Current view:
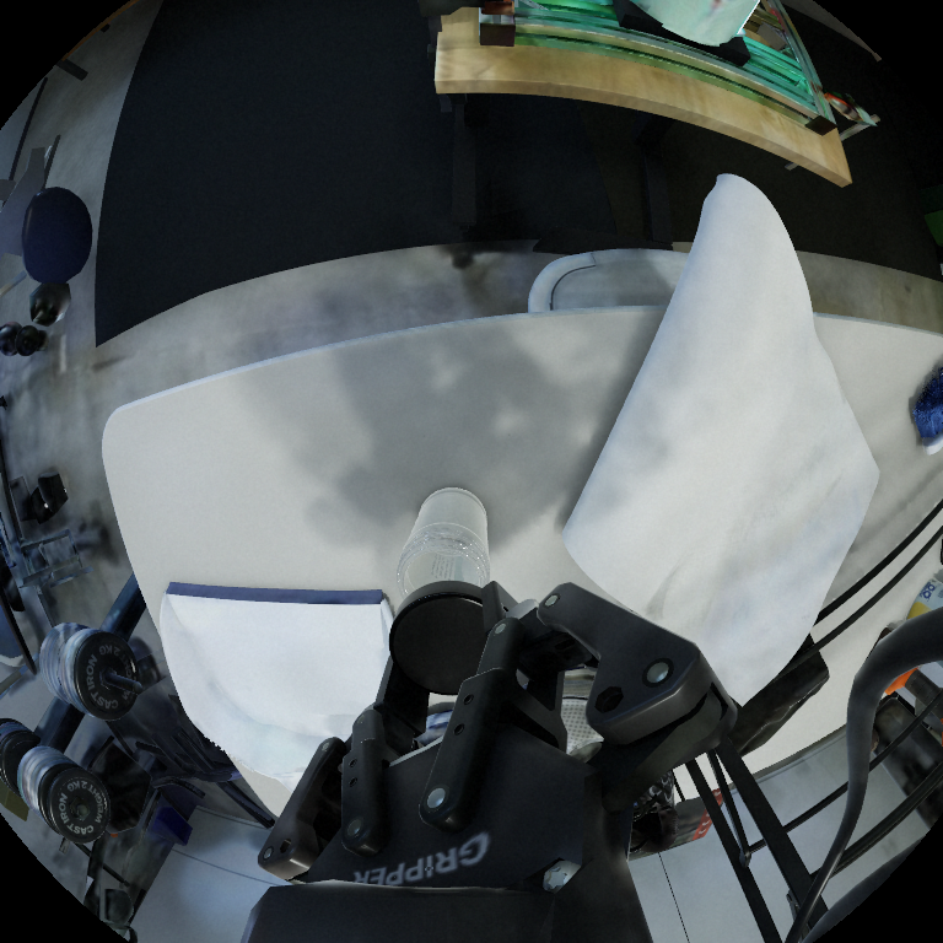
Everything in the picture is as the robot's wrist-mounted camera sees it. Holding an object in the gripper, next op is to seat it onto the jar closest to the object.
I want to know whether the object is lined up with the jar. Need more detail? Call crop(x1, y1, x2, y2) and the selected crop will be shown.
crop(340, 500, 550, 710)
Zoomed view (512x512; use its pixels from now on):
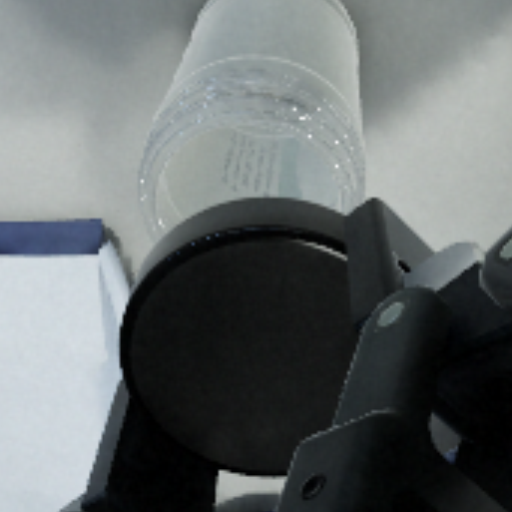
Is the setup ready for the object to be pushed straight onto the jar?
No. Tilt the object's back end 6 degrees further from the camera, pivoting on its leading end. Shift the object 7.0 mm to the left and 6.9 mm nearer to the camera. Then push it straight on.
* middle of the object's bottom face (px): (271,325)
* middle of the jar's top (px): (247,212)
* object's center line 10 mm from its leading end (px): (269,354)
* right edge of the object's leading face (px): (412,339)
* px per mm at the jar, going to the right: 5.1
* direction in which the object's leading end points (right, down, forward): [-0.02, -0.11, 0.99]
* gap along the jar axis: 27.7 mm
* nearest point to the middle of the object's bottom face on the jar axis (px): (234,288)
